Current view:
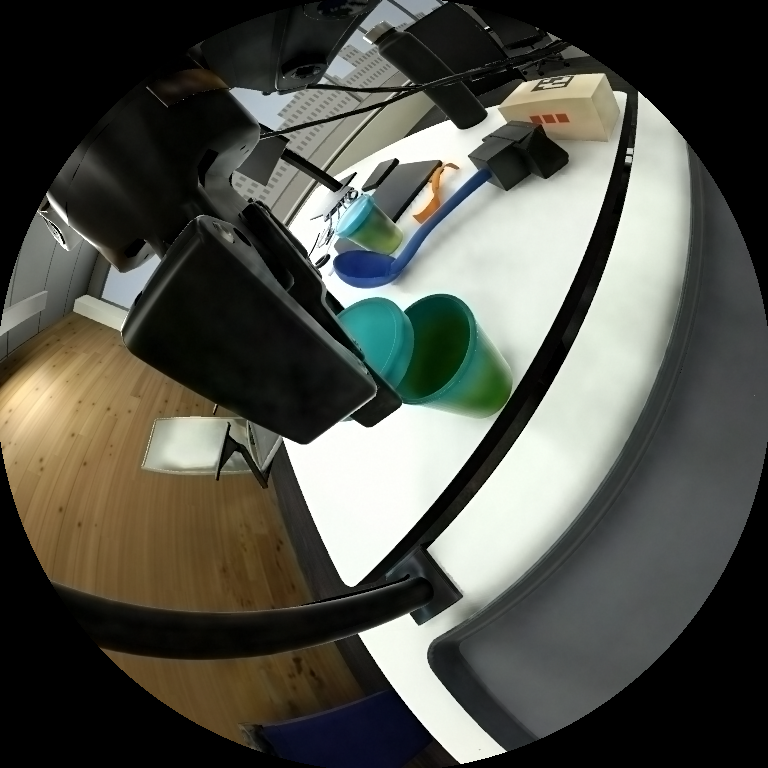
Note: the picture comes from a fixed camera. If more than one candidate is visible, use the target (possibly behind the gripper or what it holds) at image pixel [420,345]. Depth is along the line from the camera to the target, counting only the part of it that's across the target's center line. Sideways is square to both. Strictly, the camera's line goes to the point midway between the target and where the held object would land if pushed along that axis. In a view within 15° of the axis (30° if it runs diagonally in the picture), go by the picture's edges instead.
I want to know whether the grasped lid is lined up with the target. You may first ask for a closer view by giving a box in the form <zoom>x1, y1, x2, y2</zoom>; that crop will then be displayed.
<zoom>270, 240, 560, 530</zoom>
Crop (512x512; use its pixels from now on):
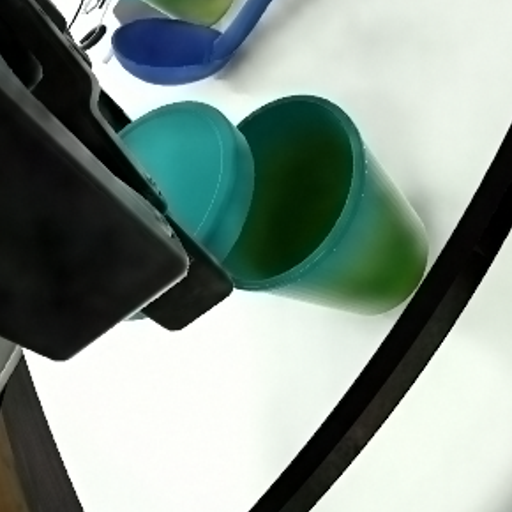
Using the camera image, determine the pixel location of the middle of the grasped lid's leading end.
(155, 211)
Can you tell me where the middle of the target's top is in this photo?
(266, 185)
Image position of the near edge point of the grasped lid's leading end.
(225, 259)
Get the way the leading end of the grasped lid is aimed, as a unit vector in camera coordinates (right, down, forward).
[0.58, 0.40, 0.71]
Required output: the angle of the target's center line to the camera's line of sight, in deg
47°
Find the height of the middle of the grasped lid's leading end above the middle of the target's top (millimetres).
20.5 mm
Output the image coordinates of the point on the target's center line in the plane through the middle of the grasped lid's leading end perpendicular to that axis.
(221, 157)
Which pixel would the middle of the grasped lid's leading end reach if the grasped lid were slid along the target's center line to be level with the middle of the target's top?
(201, 232)
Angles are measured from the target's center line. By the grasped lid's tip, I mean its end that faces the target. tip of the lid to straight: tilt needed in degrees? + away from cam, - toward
-4°
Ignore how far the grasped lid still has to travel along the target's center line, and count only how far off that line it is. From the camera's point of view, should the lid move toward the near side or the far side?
Toward the near side.
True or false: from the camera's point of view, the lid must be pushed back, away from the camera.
False
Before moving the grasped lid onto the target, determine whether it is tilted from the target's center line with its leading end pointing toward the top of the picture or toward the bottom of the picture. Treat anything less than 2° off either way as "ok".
Down
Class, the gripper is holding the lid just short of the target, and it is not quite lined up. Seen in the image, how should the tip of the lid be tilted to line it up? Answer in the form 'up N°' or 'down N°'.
up 9°
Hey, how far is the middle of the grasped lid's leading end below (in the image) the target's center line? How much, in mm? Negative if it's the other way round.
+23.3
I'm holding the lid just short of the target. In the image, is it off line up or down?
down
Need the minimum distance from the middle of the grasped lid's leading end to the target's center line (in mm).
29.1 mm
